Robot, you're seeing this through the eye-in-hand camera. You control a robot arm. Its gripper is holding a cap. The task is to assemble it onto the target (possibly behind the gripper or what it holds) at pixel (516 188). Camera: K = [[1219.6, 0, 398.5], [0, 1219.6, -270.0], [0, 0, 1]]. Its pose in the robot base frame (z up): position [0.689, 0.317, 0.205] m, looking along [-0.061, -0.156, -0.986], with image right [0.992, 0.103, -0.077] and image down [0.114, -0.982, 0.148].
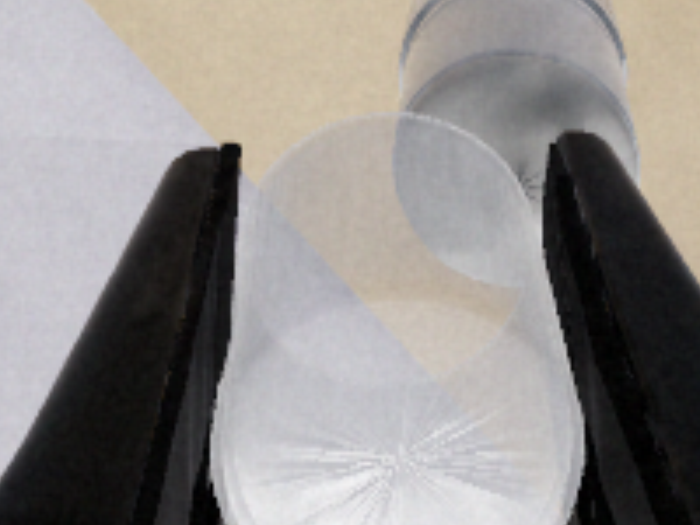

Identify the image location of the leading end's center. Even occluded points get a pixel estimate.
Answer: (388, 253)
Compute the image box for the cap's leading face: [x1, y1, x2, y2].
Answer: [237, 111, 537, 390]
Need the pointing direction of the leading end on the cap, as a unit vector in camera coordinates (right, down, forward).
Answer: [-0.04, -0.13, 0.99]
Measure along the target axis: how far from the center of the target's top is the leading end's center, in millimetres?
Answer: 6.8 mm
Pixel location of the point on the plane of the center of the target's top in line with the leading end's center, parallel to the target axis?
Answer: (394, 211)
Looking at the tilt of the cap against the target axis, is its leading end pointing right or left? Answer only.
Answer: Left
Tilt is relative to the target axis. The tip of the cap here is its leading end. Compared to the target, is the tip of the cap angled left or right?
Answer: Left.
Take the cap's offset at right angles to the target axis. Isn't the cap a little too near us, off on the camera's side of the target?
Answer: No
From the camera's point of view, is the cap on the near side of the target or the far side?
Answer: The far side.
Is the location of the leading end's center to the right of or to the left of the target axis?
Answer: Left
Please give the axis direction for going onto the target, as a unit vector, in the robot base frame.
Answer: [0.00, 0.00, -1.00]
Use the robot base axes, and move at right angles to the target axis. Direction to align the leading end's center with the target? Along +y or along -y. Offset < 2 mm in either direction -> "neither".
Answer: +y
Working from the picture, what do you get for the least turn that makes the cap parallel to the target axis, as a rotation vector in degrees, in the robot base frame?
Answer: [1, -6, 0]
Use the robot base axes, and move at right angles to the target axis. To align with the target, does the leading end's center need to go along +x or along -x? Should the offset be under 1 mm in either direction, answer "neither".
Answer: +x
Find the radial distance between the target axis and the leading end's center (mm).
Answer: 11.5 mm
